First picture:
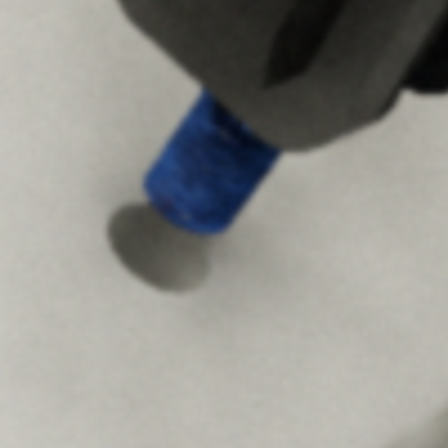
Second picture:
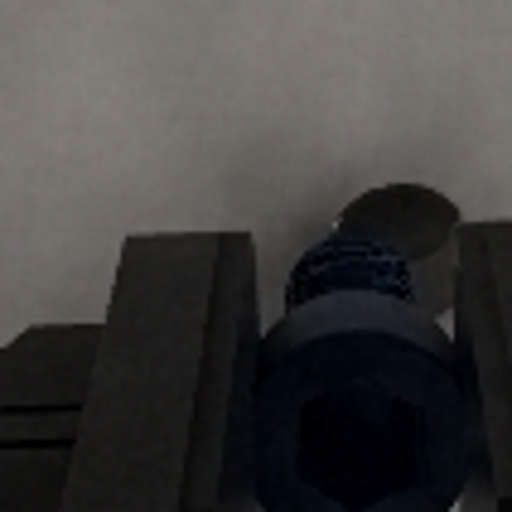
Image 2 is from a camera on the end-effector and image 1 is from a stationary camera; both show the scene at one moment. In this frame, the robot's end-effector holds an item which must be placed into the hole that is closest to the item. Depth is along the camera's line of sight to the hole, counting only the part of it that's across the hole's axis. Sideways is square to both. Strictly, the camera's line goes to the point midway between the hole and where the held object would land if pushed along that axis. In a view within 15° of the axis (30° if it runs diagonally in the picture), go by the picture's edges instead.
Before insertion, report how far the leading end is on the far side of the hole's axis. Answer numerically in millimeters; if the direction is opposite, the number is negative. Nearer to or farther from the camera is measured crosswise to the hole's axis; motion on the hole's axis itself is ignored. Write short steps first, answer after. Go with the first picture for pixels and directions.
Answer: The first picture: leading end at x=187, y=200, hole at x=160, y=246
The second picture: leading end at x=350, y=294, hole at x=401, y=255
Let g be the gap along the axis, d the offset away from the first picture's camera, and s the offset to the right in the first picture
s ≈ -0.4 mm
In the first picture it looks 4.4 mm out along the axis: 0.77 g + 0.64 d = 4.4
In the second picture it looks -3.4 mm across the axis (right is positive): -0.95 d - 0.31 s = -3.4
Solving: g = 2.6 mm, d = 3.7 mm
Answer: +3.7
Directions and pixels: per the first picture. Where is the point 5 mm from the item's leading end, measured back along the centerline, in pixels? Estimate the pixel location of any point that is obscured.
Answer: x=215, y=159
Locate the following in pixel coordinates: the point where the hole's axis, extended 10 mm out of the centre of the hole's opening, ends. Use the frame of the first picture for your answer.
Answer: x=218, y=165
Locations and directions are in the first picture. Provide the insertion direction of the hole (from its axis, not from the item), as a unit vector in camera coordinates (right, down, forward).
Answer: [-0.38, 0.70, 0.61]
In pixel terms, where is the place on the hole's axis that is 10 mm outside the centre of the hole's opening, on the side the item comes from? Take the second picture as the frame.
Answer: x=405, y=300
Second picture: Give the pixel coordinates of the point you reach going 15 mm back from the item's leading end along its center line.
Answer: x=354, y=369
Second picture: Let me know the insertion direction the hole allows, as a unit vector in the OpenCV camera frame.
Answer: [-0.03, -0.18, 0.98]
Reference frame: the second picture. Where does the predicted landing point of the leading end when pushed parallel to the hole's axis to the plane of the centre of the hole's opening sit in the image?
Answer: x=349, y=282
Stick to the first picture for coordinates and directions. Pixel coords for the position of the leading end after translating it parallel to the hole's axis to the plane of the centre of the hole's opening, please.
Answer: x=172, y=221
